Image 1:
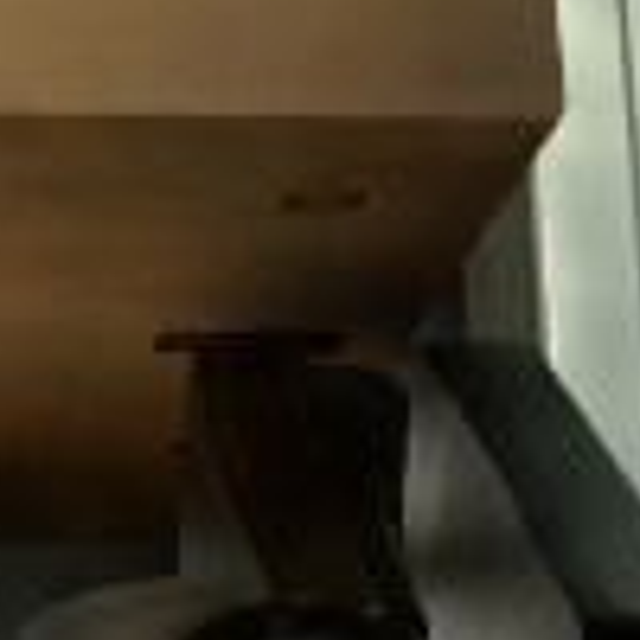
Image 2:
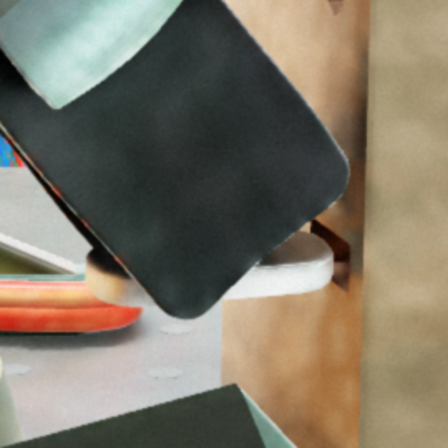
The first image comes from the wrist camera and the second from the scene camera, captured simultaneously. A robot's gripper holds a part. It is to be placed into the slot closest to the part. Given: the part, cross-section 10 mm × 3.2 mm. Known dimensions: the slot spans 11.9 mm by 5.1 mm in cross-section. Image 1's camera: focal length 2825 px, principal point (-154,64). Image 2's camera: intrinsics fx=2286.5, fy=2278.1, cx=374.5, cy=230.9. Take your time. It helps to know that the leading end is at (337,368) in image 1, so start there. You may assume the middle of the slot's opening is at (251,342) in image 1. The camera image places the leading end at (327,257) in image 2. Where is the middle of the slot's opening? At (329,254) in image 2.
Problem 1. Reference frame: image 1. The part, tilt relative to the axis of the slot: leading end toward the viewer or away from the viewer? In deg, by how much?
0.7° toward

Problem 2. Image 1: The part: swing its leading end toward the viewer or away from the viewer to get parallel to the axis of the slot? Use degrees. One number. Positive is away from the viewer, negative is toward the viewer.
+0.7

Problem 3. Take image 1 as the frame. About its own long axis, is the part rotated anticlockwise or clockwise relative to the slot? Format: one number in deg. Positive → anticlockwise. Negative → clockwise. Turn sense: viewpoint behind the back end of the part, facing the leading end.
-6.9

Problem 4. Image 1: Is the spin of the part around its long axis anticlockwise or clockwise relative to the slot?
clockwise
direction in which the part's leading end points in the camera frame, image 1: [0.01, -0.93, 0.36]
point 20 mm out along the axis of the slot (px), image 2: (135,267)
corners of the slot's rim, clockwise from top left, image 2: (310,215), (350,244), (348,294), (309,263)
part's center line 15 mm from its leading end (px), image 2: (179,269)
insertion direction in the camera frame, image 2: [0.94, -0.06, 0.34]
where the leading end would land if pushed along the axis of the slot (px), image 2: (346,255)
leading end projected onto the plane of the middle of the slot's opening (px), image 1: (335,338)
